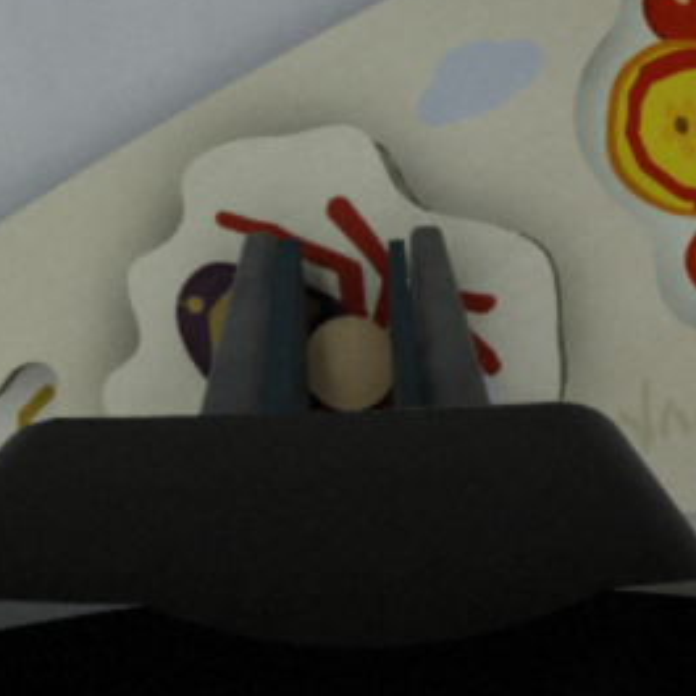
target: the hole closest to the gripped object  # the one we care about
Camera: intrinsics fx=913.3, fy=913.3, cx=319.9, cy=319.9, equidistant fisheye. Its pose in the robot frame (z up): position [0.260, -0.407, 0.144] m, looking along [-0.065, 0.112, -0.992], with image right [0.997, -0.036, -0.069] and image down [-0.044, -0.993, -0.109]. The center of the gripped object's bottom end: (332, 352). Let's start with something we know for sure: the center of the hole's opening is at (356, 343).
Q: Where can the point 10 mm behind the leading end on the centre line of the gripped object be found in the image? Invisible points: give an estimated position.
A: (330, 357)
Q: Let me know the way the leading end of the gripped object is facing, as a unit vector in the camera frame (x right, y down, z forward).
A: [0.04, -0.03, 1.00]
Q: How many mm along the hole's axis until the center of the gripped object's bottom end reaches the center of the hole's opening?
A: Can't tell exactly when looking along the axis: probably 0 to 11 mm. A side view would settle it.
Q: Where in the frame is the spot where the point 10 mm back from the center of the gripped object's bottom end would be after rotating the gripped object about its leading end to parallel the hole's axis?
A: (328, 347)
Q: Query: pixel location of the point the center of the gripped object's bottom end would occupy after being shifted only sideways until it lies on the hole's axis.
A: (354, 339)
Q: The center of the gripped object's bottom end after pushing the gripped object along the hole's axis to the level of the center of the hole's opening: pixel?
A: (335, 356)
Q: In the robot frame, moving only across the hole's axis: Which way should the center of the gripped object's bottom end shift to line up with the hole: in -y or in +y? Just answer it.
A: +y
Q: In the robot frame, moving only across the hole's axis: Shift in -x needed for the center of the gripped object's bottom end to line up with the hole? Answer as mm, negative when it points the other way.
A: -3.2
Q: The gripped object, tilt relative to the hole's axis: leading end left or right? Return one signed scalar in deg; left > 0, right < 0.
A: 1.5
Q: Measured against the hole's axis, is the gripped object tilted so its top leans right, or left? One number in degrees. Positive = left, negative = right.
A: -1.5
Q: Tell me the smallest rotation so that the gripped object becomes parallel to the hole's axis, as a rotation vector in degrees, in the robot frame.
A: [-8, -1, 0]
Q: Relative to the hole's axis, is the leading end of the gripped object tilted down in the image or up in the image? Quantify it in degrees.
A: 7.9° up
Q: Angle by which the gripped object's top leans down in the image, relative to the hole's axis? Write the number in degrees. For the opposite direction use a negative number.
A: 7.9
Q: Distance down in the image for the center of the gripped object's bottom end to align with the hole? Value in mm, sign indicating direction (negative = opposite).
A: -1.9
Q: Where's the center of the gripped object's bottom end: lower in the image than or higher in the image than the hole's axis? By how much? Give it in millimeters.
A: 1.9 mm lower
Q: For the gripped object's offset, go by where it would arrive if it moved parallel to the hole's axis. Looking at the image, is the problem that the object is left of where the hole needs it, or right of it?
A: It's left of it.
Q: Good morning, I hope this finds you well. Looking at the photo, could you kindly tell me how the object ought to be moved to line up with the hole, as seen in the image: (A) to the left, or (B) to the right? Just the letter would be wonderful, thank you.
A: B
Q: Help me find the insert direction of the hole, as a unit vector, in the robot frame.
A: [0.00, 0.00, -1.00]
